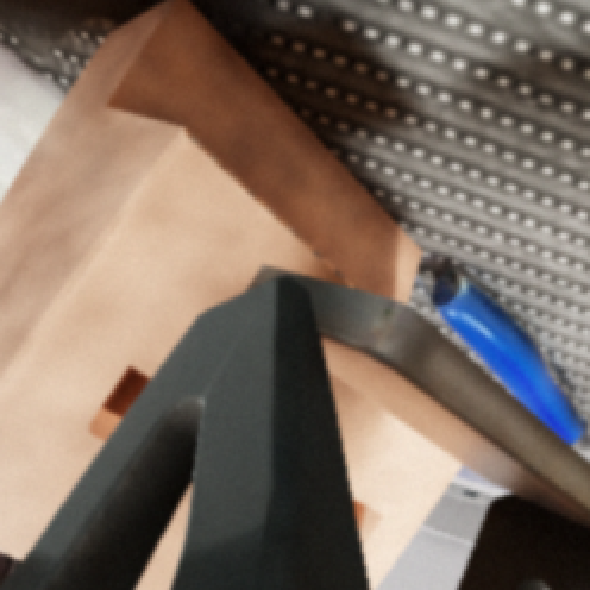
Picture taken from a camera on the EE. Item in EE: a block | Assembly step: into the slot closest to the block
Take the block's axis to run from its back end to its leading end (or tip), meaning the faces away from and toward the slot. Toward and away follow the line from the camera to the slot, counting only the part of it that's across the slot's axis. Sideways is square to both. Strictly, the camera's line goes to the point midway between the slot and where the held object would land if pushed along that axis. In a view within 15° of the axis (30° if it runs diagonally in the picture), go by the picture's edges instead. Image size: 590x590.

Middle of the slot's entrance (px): (257, 482)
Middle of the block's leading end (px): (388, 394)
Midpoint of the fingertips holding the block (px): (421, 416)
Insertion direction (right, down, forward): [-0.64, -0.29, 0.71]
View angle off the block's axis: 41°
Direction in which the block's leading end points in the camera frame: [-0.63, -0.15, 0.76]
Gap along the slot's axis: 17.8 mm
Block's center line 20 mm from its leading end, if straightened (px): (494, 459)

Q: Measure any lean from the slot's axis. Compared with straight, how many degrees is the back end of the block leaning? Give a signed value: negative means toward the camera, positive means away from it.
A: -7°

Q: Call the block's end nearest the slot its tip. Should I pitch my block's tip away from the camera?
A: No.

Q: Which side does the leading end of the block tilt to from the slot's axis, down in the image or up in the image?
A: Down

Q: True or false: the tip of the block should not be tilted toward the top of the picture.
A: False
